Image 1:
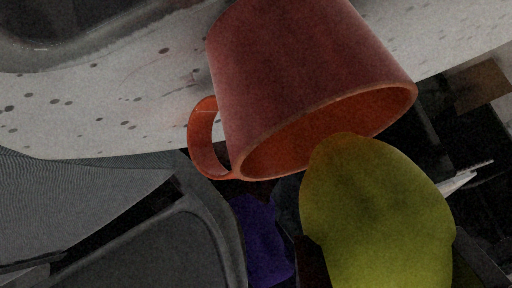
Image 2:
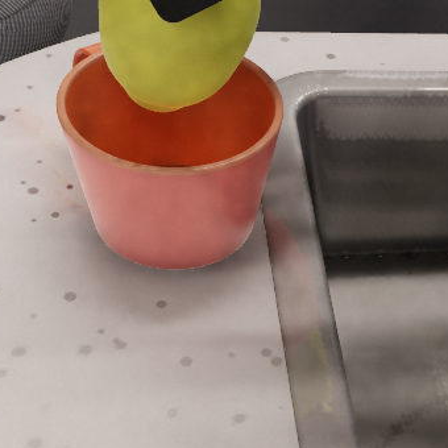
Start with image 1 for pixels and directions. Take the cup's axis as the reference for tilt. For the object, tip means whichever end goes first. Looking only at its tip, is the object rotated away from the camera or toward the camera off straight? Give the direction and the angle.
Away from the camera, 12.0°
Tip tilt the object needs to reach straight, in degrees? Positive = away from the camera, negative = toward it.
-12.0°
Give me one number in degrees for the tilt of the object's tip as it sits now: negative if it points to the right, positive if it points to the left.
+2.2°
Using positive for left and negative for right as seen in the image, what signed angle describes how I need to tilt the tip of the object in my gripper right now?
-2.2°
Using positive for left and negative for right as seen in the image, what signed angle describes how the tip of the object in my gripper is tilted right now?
2.2°
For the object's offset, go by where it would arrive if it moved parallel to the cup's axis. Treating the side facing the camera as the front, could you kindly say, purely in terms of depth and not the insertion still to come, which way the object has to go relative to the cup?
Toward the front
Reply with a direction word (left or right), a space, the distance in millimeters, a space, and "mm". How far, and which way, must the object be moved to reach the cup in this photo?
left 1 mm
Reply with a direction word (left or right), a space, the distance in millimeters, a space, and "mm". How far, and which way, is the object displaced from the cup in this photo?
right 1 mm
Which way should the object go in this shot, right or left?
It should go left.
